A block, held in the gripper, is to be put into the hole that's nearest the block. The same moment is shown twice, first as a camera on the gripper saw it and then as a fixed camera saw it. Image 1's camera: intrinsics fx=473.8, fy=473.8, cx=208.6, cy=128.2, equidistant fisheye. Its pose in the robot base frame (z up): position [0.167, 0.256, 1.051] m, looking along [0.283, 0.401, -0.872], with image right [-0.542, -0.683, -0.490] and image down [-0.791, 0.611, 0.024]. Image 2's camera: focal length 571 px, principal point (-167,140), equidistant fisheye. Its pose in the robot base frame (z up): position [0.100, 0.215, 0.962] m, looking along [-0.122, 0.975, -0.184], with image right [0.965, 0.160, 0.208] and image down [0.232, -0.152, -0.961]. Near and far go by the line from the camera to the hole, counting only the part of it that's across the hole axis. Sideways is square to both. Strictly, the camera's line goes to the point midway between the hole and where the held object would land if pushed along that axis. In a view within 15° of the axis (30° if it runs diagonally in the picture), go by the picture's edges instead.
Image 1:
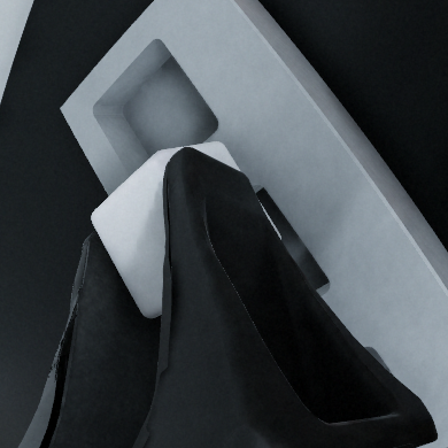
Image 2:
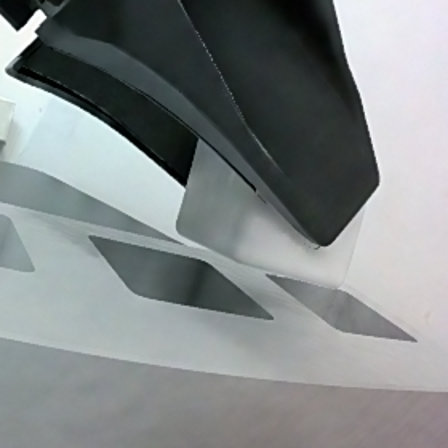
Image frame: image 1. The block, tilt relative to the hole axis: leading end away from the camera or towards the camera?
Towards
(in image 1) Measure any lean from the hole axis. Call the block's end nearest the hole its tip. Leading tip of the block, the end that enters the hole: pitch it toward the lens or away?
Away
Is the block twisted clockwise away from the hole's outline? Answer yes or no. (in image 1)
Yes
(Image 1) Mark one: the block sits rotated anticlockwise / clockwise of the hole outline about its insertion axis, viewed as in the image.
clockwise
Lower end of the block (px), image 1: (214,218)
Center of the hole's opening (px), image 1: (248,267)
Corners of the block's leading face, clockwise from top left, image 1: (154,199), (223,138), (287,239), (206,289)
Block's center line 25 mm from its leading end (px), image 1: (155,240)
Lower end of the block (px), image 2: (253,262)
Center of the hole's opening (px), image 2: (176,275)
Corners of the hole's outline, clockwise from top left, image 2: (83,233), (206,260), (279,322), (133,295)
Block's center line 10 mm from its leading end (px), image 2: (267,219)
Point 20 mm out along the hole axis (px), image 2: (206,189)
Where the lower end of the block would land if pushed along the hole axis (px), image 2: (241,293)
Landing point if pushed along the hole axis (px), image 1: (226,213)
